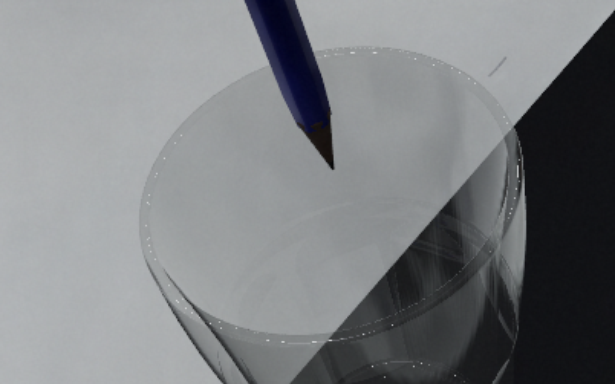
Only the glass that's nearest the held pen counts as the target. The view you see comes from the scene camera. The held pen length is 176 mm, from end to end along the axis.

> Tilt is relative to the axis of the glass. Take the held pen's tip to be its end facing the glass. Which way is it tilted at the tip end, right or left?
right
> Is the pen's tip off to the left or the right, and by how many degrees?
The right, 3°
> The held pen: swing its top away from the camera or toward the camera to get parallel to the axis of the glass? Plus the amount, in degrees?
0°
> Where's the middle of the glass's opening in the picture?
[321, 180]
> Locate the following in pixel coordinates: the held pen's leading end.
[333, 169]
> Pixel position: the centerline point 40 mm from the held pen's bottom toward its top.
[277, 20]
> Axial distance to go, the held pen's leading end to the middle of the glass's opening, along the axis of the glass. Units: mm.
2 mm
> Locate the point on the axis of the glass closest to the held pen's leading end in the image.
[319, 174]
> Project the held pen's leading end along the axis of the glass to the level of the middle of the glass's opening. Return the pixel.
[334, 175]
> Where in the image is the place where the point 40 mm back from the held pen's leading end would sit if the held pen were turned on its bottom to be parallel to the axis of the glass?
[289, 15]
